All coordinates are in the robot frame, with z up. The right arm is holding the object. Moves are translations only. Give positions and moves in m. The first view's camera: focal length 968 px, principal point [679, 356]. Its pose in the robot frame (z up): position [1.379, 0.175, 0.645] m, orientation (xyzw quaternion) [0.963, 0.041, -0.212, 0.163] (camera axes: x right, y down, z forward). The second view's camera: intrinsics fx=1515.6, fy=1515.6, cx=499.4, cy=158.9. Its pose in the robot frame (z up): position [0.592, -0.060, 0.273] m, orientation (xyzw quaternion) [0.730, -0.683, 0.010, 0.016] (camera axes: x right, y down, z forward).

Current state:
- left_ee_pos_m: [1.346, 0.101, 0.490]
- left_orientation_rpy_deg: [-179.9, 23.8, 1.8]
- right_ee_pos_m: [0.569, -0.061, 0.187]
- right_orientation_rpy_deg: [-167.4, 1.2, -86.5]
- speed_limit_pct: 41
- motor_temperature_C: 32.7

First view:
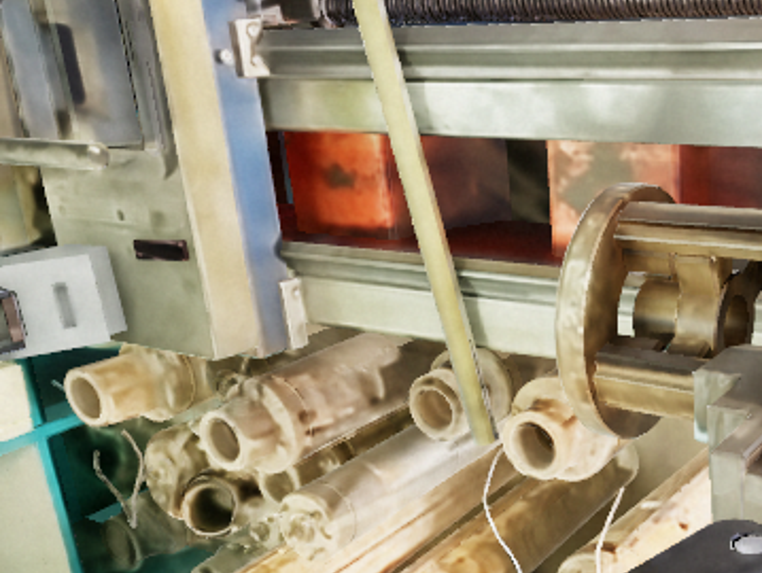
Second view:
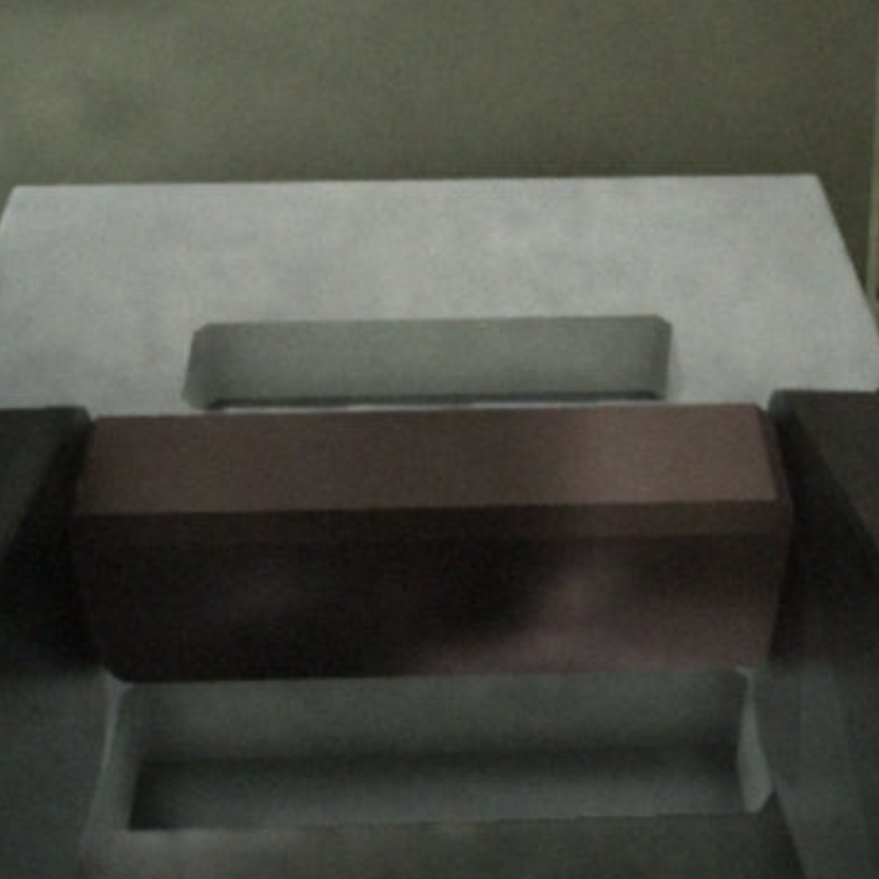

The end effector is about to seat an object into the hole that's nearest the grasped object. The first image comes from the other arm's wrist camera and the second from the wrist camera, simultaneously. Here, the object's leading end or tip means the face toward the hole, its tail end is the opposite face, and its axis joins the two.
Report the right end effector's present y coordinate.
-0.061
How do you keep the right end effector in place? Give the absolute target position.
[0.569, -0.061, 0.187]
